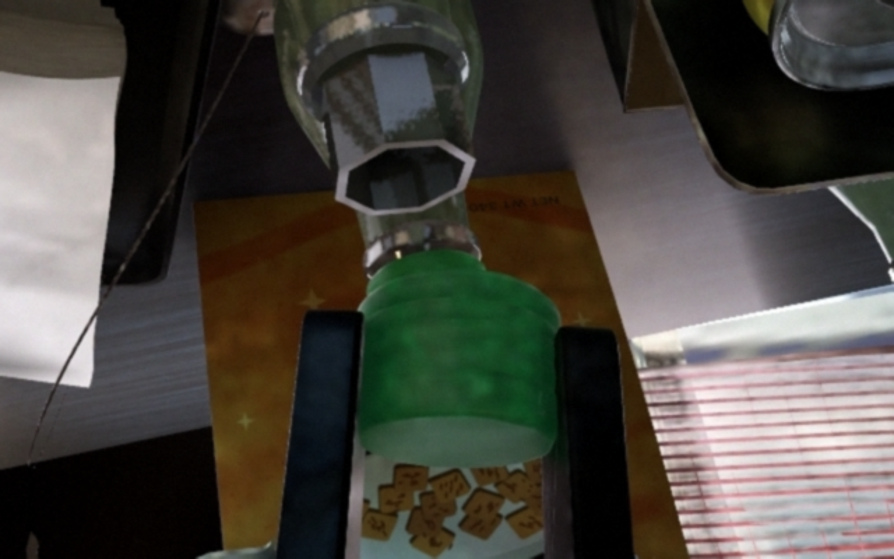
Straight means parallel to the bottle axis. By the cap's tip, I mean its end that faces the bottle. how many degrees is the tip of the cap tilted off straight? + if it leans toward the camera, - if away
-3°
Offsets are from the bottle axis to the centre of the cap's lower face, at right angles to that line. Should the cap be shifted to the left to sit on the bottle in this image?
Yes
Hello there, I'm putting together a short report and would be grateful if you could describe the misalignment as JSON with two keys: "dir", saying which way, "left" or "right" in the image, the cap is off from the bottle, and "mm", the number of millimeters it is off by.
{"dir": "right", "mm": 3.5}
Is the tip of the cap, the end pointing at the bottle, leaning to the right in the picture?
Yes
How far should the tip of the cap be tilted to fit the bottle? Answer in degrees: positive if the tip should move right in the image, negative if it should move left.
-12°
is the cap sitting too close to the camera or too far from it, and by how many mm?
too close to the camera, 2.4 mm
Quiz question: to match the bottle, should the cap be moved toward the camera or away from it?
Away from it
